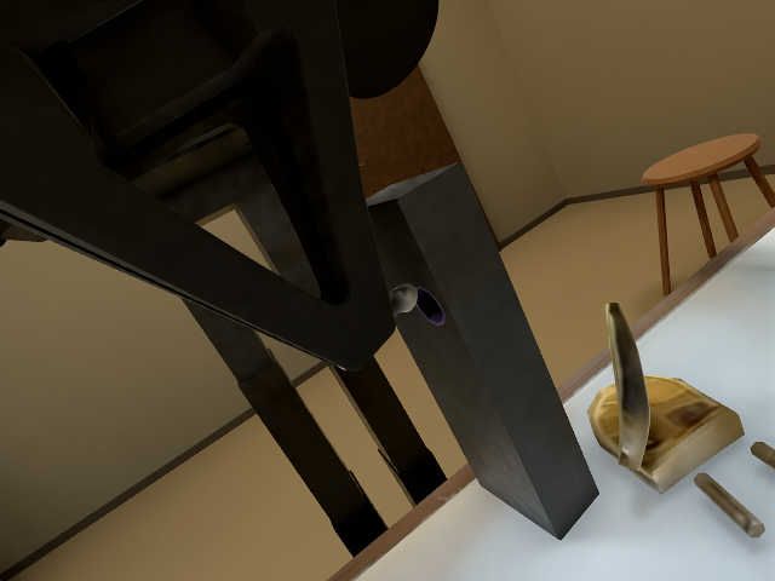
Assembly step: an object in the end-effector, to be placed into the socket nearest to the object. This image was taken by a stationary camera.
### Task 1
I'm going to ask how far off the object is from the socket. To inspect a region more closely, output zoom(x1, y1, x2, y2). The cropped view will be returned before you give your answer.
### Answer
zoom(360, 210, 490, 340)
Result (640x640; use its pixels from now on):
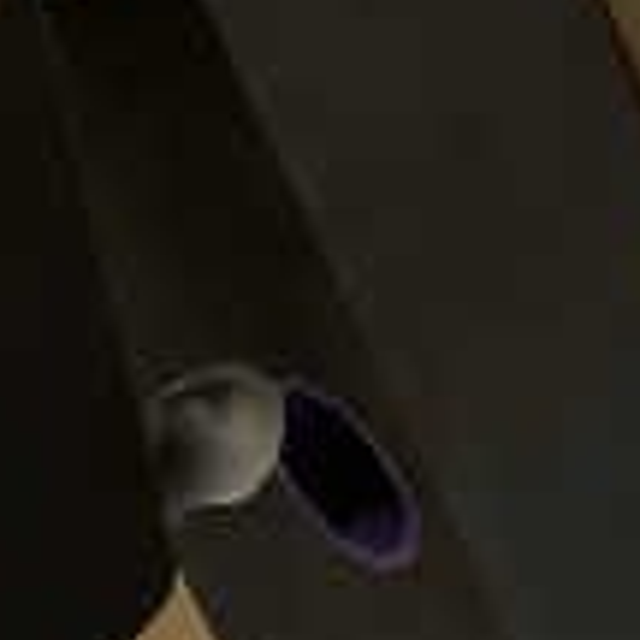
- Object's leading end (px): (254, 391)
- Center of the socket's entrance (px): (336, 474)
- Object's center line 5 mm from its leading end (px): (195, 455)
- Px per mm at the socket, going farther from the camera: 8.1
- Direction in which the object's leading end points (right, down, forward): [0.61, -0.63, 0.48]
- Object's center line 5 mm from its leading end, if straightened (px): (179, 444)
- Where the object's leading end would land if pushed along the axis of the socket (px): (292, 364)
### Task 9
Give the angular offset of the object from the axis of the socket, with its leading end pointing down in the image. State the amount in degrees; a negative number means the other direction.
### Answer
-11
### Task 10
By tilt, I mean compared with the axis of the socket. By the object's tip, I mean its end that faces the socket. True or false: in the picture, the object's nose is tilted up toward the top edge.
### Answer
True
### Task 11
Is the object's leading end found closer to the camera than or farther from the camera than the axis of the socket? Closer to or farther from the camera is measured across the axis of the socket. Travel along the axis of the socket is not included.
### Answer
Closer
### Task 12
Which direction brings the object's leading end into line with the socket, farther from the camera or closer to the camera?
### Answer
Farther
